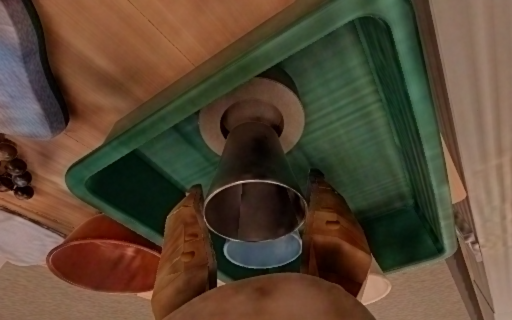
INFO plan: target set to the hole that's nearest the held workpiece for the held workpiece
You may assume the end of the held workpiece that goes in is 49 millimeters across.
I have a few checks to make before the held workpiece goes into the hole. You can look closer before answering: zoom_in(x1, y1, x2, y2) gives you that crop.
zoom_in(160, 70, 340, 250)
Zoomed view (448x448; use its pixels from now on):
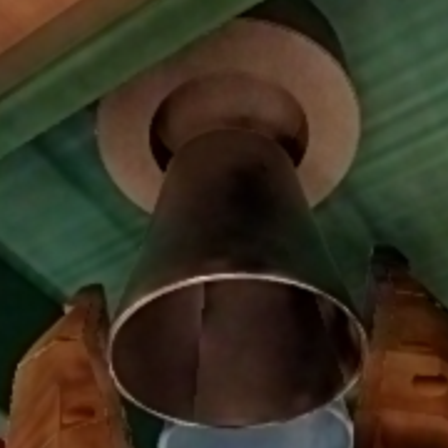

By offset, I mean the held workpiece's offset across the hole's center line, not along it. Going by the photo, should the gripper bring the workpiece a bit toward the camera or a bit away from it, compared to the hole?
A bit toward the camera, 12.4 mm.

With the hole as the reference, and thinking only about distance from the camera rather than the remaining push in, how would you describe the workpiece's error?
Further from the camera than the target

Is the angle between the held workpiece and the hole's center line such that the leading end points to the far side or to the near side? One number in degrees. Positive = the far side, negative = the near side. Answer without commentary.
-0.2

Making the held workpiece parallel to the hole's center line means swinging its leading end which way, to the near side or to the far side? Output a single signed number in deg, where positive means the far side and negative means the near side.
0.2

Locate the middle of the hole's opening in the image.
[229, 140]

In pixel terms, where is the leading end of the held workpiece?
[230, 176]

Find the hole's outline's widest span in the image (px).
159 px

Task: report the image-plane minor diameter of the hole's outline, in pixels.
128 px

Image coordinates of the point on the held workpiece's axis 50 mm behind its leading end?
[234, 285]

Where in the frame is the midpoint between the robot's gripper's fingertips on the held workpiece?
[232, 285]

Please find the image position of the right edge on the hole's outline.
[308, 136]

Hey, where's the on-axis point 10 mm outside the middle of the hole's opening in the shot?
[230, 158]

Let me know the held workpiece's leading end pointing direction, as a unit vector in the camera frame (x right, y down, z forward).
[-0.03, -0.69, 0.72]

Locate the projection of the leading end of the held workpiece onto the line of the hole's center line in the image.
[229, 148]

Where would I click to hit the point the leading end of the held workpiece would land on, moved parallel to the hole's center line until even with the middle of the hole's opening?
[230, 168]

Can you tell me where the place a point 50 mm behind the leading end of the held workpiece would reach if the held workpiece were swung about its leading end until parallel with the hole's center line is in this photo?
[236, 285]
